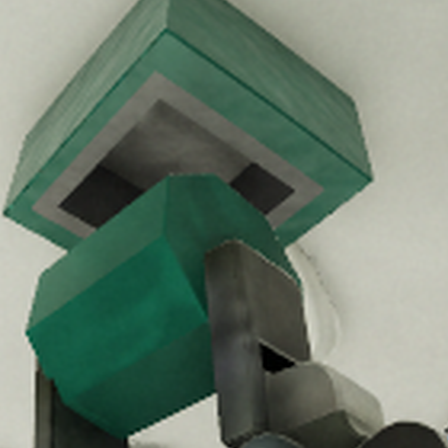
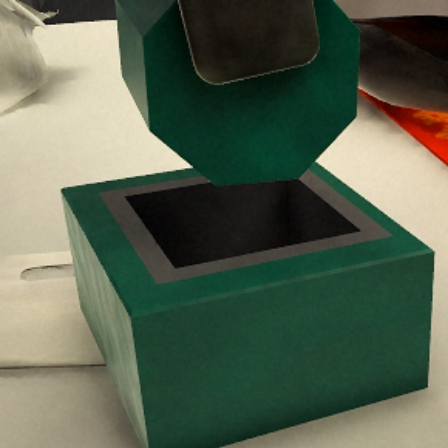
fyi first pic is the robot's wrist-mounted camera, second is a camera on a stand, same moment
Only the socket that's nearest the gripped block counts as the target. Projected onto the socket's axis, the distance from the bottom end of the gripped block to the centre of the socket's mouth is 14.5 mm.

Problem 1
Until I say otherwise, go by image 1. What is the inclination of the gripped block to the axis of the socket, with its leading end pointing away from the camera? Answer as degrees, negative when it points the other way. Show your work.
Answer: Leading end at (173, 241)
30 mm back along its center line: (163, 349)
If it were straight, that would be at (166, 352)
The difference has a component of 2.8 px closer to the camera
At about 3.06 px/mm, that's 2.8 / 3.06 = 0.9 mm
Its rear end leans asin(0.9 / 30) = 2° that way, so its leading end points farther from the camera
Final answer: 2
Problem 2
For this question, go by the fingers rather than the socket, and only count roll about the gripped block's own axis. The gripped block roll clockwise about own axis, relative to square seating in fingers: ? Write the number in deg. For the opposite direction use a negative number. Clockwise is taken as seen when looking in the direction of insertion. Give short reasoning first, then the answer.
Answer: Across its leading end, its midline runs from (141, 217) to (203, 264)
Square in the fingers, that would run from (144, 215) to (200, 266)
So it's rolled about 5° counterclockwise
Final answer: -5
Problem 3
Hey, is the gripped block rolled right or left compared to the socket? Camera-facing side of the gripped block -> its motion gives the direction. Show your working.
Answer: Across its leading end, its midline runs from (141, 217) to (203, 264)
Matched to the socket, that would run from (138, 220) to (206, 262)
So it's rolled about 6° right
Final answer: right
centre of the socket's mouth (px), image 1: (174, 198)
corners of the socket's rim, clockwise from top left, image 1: (159, 98), (296, 191), (185, 279), (57, 206)
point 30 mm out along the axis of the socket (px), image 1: (168, 296)
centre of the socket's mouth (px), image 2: (237, 213)
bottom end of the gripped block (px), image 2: (234, 149)
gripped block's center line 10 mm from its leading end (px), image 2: (232, 102)
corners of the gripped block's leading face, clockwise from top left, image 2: (171, 124), (255, 118), (306, 178), (208, 187)
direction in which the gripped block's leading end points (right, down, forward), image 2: [-0.04, 0.87, 0.49]
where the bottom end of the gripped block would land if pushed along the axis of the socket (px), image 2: (238, 213)
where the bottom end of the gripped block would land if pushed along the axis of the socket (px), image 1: (175, 197)
